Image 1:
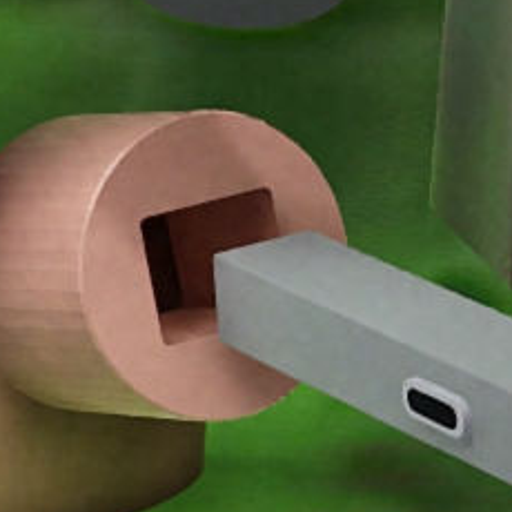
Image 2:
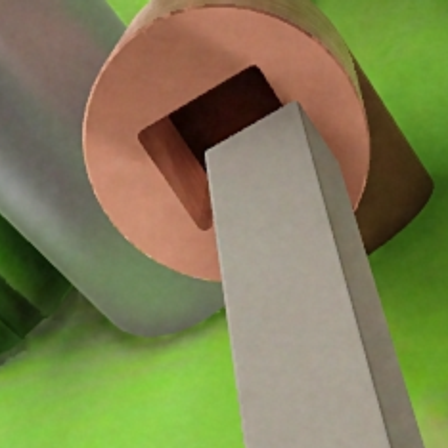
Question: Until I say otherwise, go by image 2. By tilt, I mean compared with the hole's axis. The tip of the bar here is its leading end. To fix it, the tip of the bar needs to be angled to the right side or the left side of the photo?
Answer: It needs to be angled to the right side.
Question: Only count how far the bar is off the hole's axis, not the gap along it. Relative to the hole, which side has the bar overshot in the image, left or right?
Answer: Right
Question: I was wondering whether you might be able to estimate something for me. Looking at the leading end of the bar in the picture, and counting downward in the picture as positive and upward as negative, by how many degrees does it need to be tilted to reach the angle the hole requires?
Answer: +12°
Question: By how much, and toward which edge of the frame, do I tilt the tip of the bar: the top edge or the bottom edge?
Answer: 12° toward the bottom edge
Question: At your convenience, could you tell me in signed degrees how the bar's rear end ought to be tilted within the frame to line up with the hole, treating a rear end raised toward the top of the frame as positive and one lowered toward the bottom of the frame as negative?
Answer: +12°
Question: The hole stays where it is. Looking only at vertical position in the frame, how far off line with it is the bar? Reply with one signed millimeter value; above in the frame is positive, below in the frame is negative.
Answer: -0.8 mm
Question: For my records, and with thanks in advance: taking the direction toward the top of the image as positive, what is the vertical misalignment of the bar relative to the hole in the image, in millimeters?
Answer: -0.8 mm
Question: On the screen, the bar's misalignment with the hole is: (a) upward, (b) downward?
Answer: (b) downward
